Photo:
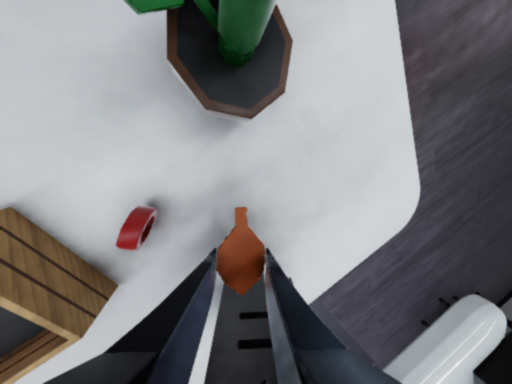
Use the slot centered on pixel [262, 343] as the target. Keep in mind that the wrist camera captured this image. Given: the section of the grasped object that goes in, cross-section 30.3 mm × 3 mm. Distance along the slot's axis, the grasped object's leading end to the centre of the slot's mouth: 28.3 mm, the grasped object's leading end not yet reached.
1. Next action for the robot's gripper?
Swing the grasped object's tail end 14.2 degrees closer to the camera, pivoting on its leading end. Twist it 6.2 degrees clockwise, as seen from its tail end. Move the grasped object 12.6 mm right and 11.0 mm closer to the camera. Then guide it straight in.

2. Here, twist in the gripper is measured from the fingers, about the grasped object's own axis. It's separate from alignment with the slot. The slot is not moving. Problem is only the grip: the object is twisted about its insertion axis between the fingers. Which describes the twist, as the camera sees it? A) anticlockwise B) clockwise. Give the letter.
A

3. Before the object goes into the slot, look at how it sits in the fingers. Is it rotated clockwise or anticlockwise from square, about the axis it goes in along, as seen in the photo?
It's rotated anticlockwise from square.

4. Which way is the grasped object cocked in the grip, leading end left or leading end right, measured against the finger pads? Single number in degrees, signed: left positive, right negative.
-0.6

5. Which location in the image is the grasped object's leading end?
(241, 294)

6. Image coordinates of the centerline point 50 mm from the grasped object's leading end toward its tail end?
(241, 218)

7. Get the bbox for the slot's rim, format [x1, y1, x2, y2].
[237, 337, 288, 349]

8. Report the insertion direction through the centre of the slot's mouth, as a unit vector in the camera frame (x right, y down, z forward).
[0.01, 0.96, 0.27]

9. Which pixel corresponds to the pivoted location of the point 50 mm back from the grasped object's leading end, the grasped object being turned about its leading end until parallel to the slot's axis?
(238, 225)

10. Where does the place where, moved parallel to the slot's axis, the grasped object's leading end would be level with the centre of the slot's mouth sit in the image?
(243, 325)
